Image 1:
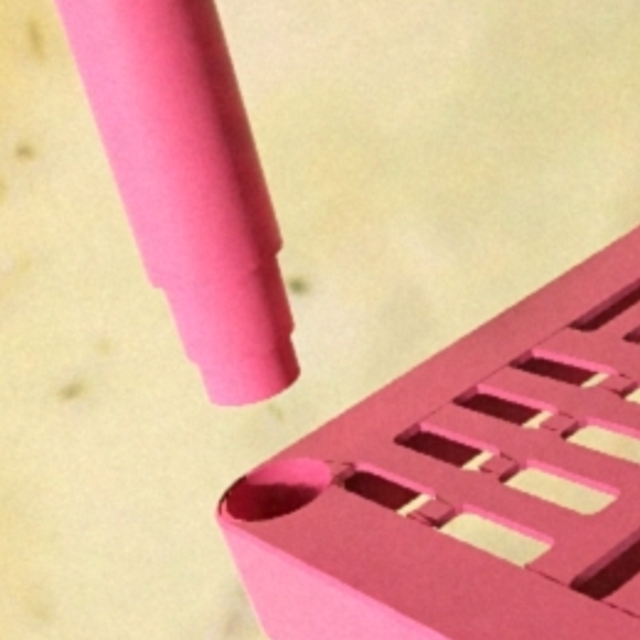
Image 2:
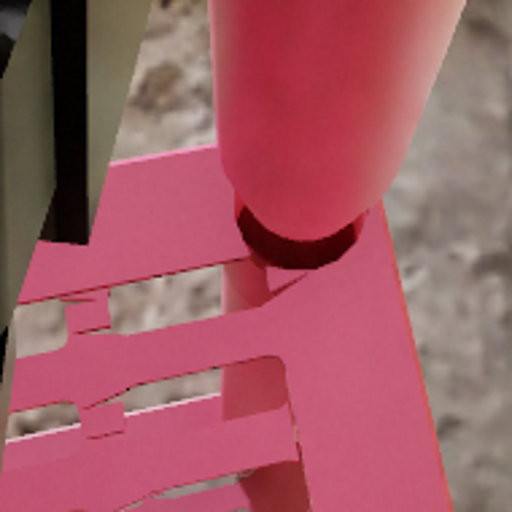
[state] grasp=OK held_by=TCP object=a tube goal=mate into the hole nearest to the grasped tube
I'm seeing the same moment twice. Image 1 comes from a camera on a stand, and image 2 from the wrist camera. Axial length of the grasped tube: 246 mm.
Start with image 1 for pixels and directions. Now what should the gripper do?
Tilt the tube's rear end 3 deg left, pivoting on its bottom. Shift the tube 2.8 mm left. Then guide it straight in.
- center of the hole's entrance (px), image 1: [278, 490]
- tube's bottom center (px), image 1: [253, 382]
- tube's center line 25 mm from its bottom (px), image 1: [214, 257]
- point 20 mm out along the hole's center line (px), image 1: [244, 400]
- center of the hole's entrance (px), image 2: [300, 205]
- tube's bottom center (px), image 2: [304, 179]
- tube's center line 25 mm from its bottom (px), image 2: [312, 132]
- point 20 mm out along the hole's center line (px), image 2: [307, 167]
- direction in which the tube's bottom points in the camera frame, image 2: [-0.12, 0.39, 0.91]
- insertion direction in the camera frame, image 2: [-0.14, 0.43, 0.89]
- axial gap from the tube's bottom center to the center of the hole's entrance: 22.7 mm
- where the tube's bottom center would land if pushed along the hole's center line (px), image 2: [297, 221]
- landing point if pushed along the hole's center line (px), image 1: [292, 484]
